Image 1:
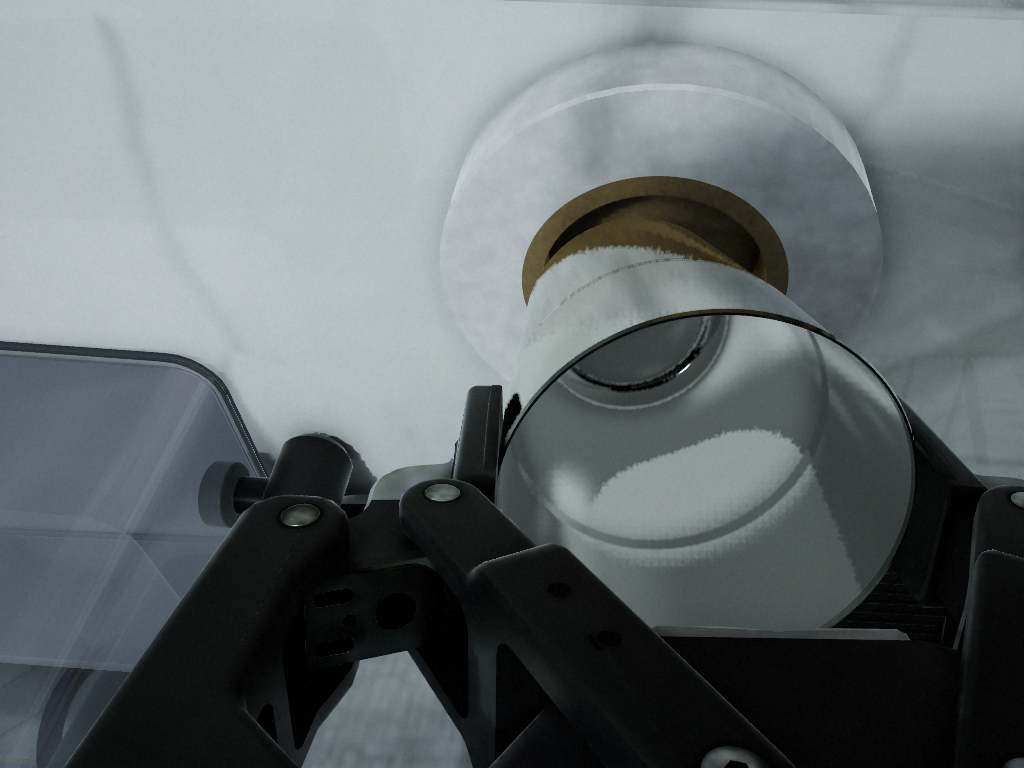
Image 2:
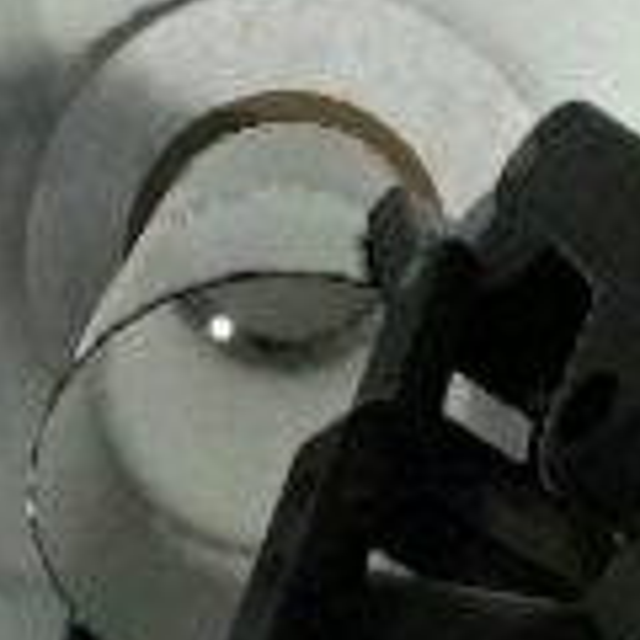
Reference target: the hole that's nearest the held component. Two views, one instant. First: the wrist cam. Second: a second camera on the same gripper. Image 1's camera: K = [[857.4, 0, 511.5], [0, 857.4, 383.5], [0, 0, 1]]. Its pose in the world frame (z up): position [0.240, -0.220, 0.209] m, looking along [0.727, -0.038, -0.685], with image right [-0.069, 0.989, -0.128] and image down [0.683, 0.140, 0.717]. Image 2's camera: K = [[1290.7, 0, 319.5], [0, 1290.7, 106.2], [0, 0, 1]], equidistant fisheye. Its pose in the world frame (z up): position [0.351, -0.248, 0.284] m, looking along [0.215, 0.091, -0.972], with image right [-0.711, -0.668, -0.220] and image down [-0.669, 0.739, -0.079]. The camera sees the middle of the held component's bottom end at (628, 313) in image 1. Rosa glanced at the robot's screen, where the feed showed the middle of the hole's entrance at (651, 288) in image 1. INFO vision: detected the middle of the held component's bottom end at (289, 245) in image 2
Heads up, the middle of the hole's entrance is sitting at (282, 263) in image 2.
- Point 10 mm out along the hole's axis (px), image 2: (270, 265)
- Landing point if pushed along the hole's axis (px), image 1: (629, 283)
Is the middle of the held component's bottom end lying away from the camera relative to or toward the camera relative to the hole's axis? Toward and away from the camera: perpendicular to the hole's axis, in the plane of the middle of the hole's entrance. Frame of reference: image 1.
Toward
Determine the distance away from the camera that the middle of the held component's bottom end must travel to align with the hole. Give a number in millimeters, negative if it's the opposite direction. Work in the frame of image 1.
1.6
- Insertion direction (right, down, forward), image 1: [0.13, -0.72, 0.69]
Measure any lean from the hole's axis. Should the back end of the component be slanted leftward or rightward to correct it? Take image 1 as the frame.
It should be slanted leftward.
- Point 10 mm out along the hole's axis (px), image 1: (650, 312)
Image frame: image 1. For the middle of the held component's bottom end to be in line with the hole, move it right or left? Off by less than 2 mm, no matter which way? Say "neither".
Right
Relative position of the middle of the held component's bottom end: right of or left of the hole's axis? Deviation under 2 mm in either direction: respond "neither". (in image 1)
Left
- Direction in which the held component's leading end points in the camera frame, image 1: [0.00, -0.39, 0.92]
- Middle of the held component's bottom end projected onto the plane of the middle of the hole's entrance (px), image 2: (304, 244)
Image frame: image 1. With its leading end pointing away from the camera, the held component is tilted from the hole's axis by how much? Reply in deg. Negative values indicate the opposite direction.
23.0
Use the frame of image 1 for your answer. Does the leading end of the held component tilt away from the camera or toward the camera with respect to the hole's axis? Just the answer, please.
Away
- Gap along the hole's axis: 12.7 mm
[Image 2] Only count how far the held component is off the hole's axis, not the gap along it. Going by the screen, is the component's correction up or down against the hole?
The correction is down on the screen.
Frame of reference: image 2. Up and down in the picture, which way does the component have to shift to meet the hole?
Down
